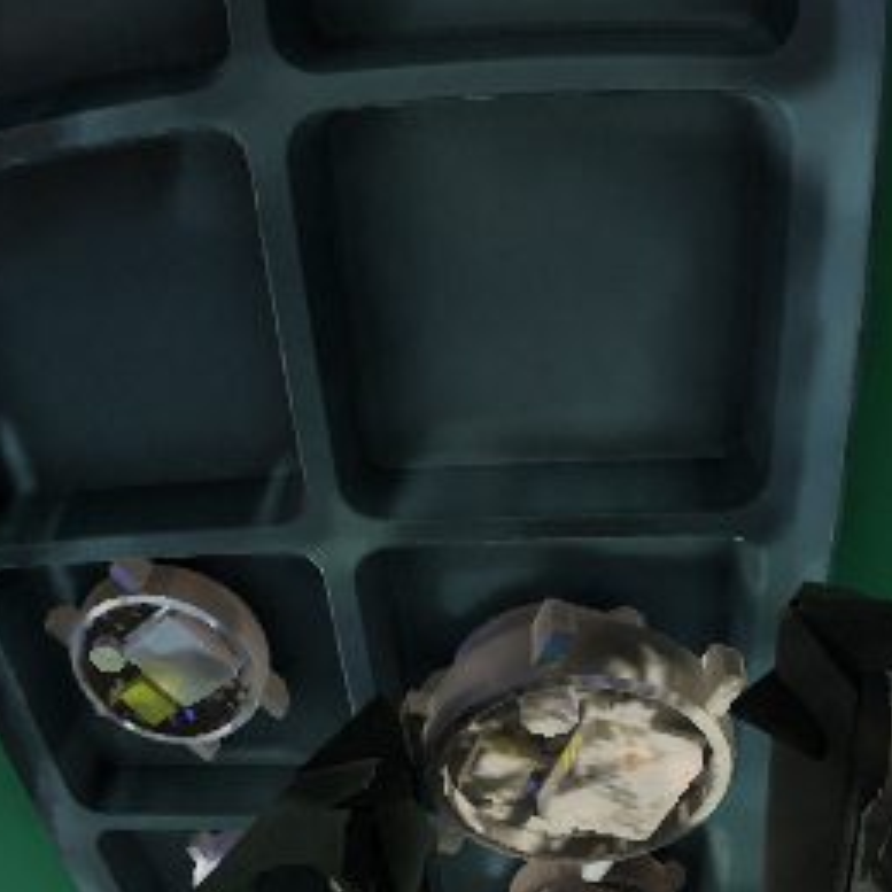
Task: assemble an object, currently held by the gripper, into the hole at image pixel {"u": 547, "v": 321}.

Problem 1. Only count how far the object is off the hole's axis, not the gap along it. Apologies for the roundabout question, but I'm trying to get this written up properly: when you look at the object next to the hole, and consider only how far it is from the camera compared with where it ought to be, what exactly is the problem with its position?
It's too far from the camera

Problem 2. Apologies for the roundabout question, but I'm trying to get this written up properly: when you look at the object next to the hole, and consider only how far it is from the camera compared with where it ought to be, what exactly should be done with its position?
Move it closer to the camera

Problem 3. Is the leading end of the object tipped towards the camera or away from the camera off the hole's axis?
towards

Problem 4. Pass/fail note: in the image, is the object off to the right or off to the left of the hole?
Off to the right

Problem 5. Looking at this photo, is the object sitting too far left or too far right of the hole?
It's sitting too far right.

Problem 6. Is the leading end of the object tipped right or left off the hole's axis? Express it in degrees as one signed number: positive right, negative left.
-1

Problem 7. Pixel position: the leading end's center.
[577, 718]

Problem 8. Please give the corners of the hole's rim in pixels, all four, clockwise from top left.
[282, 115], [793, 95], [765, 509], [345, 521]

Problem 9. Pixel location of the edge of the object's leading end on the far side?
[577, 806]

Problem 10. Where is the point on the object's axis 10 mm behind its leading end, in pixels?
[579, 782]

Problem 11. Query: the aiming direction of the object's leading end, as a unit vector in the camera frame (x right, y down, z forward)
[0.00, -0.72, 0.69]

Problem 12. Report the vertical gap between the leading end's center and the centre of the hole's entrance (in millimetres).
38.9

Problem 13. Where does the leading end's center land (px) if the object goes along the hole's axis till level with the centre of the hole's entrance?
[571, 539]
